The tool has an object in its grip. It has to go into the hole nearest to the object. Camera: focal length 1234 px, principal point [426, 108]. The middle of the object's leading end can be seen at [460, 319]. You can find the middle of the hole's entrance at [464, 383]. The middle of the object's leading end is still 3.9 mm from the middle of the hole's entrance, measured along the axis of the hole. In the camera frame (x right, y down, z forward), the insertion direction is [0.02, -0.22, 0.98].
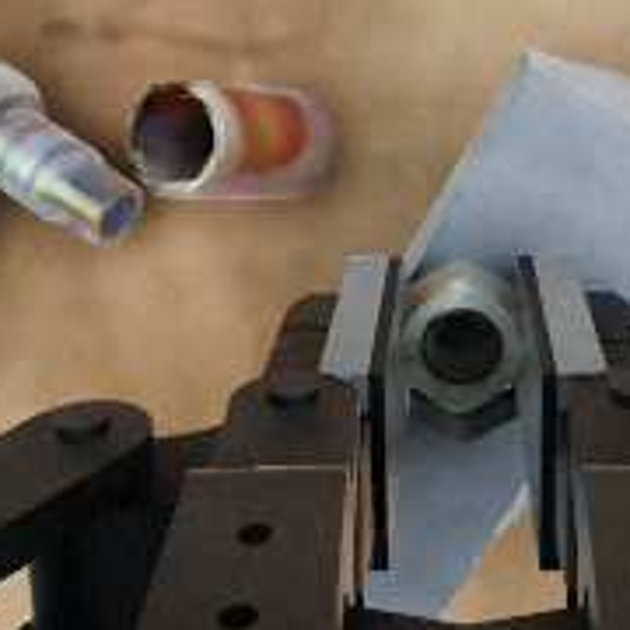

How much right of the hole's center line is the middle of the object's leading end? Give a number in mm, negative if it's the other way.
-0.4
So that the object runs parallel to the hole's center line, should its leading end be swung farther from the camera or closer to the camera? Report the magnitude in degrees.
3 deg closer
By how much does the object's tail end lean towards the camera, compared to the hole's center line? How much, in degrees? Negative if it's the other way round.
3
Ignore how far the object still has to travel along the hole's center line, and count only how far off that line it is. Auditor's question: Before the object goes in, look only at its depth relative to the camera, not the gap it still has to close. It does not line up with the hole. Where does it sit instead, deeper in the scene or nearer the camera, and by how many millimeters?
Nearer the camera, 10.8 mm
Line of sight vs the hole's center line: 25 deg
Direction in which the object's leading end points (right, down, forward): [0.02, -0.16, 0.99]
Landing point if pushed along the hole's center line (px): [460, 308]
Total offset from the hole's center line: 10.8 mm
